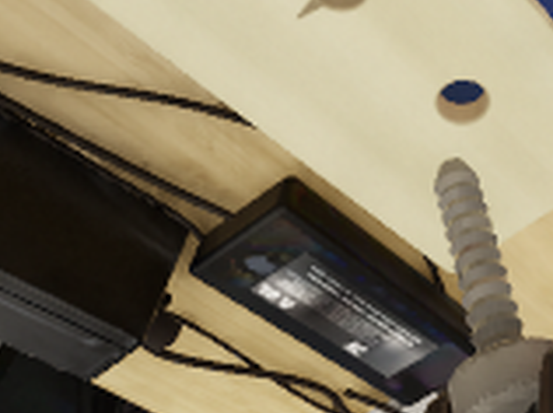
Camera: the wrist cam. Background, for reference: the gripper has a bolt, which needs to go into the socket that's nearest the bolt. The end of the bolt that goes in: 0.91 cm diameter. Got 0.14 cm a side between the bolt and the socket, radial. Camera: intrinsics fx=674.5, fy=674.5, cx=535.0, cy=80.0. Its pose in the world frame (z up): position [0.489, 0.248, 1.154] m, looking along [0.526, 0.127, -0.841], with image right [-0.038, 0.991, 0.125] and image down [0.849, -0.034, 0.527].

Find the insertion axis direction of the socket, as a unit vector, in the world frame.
[0.00, 0.00, -1.00]

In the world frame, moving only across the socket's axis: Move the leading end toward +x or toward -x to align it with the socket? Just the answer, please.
+x

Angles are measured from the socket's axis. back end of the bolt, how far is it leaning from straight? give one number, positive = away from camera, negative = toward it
+14°

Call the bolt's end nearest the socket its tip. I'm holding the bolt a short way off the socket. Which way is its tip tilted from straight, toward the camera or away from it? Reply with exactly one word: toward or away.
toward

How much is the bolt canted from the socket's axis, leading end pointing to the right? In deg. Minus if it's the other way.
-11

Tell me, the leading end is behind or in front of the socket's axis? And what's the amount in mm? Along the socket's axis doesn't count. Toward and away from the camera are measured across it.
In front, 3 mm

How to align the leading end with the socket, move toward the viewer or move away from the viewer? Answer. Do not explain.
Away
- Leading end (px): (451, 166)
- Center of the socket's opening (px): (463, 102)
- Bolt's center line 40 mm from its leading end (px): (504, 357)
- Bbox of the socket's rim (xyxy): [437, 81, 488, 123]
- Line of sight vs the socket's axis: 34°
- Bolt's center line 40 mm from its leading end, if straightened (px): (457, 333)
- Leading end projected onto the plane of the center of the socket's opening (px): (449, 92)
